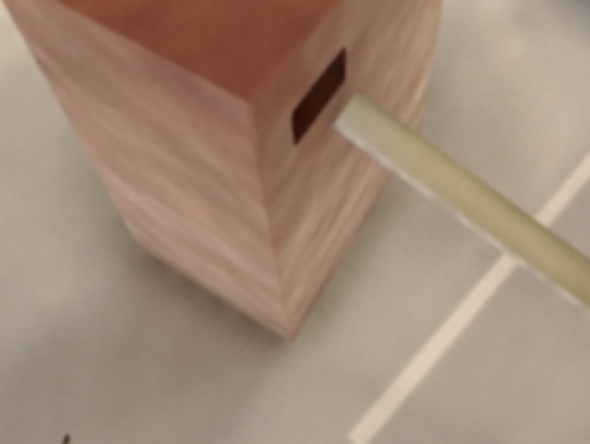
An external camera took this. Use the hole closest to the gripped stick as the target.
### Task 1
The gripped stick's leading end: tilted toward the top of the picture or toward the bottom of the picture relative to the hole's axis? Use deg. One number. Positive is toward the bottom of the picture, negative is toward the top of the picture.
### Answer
-6.5
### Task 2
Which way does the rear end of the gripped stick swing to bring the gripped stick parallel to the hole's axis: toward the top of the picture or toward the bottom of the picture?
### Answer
Up
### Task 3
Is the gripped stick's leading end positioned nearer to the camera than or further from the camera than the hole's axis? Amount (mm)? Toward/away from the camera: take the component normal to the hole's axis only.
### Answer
Further, 1 mm
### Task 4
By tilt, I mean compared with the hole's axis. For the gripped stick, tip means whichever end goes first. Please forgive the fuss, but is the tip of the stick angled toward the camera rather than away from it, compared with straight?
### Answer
Yes
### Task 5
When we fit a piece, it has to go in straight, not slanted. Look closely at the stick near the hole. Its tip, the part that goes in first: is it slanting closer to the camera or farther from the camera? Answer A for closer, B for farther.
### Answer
A
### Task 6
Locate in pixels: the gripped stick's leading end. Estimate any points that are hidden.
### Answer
[344, 107]
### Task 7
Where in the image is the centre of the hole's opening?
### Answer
[320, 95]
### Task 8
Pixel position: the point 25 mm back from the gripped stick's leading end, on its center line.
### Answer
[515, 220]
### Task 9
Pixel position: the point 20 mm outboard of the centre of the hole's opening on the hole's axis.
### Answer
[470, 172]
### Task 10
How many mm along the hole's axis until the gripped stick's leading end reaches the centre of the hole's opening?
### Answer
3 mm
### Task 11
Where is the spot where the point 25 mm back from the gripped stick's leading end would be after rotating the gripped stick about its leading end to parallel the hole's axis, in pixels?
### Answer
[538, 206]
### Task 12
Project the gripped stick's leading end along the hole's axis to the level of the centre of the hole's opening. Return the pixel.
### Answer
[321, 95]
